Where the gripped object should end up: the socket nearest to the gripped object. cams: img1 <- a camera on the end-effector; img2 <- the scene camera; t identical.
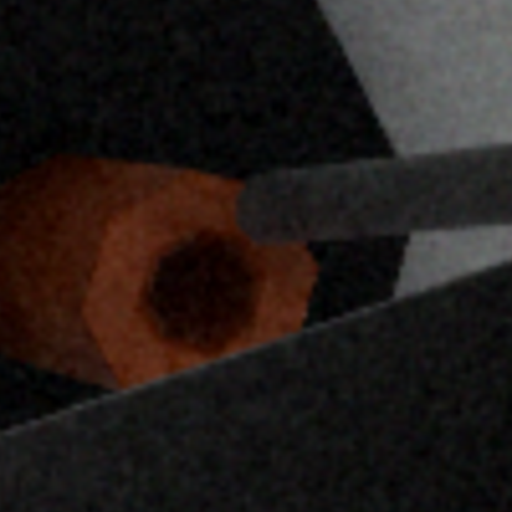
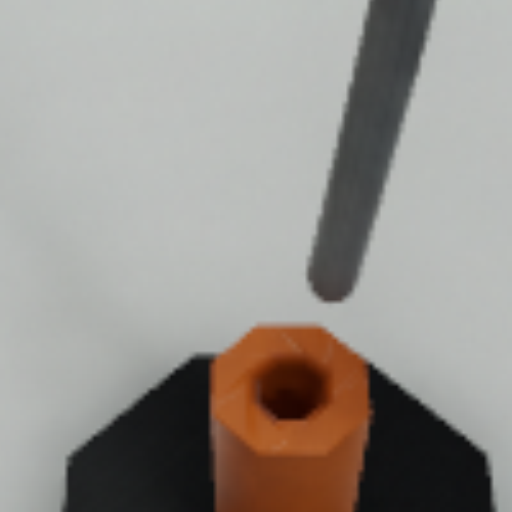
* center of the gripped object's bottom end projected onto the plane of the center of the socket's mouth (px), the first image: [214, 203]
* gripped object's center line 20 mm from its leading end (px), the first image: [365, 199]
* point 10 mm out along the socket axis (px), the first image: [240, 298]
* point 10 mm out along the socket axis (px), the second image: [293, 340]
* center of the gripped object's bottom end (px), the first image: [260, 209]
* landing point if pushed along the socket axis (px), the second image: [323, 346]
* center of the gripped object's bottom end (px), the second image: [328, 290]
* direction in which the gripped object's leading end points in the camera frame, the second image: [-0.06, 0.56, 0.82]

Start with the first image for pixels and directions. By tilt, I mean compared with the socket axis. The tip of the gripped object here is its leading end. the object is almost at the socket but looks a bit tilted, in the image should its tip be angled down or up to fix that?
its tip should be angled up.

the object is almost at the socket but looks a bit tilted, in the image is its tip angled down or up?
its tip is angled down.
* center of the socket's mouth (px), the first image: [202, 290]
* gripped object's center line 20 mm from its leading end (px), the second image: [359, 172]

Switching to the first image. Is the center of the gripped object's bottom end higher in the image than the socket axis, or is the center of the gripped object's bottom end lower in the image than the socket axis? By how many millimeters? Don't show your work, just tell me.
7.6 mm higher

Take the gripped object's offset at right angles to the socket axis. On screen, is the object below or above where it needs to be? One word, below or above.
above

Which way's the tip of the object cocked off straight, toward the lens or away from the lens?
Toward

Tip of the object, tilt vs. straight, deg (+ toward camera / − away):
4°
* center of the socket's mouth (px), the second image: [290, 386]

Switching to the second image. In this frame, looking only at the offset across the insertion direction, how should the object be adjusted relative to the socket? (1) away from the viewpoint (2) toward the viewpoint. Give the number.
2

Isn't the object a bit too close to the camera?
No

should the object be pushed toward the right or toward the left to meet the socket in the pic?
toward the left

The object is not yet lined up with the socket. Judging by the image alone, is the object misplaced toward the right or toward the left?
Toward the right
